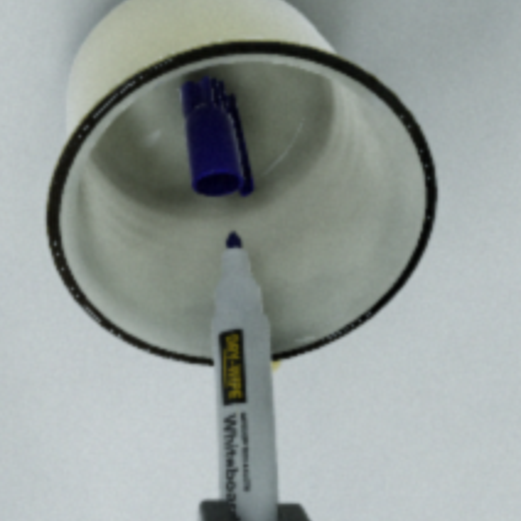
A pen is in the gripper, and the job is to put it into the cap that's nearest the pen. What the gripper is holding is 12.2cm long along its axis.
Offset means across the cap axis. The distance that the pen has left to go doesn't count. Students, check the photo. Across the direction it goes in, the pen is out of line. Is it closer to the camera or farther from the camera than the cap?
Closer

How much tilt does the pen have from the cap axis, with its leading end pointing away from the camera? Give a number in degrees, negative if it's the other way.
6

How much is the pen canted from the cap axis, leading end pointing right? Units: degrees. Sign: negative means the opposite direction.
3

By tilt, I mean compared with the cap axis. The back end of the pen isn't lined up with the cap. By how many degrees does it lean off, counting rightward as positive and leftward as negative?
-3°
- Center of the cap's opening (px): [218, 184]
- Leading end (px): [233, 232]
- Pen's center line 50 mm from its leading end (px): [244, 397]
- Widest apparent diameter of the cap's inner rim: 44 px
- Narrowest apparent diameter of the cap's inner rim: 22 px
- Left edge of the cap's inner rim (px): [195, 187]
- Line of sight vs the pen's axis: 57 deg
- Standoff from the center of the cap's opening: 19 mm
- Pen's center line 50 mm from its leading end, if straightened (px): [255, 401]
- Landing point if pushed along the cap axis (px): [224, 175]
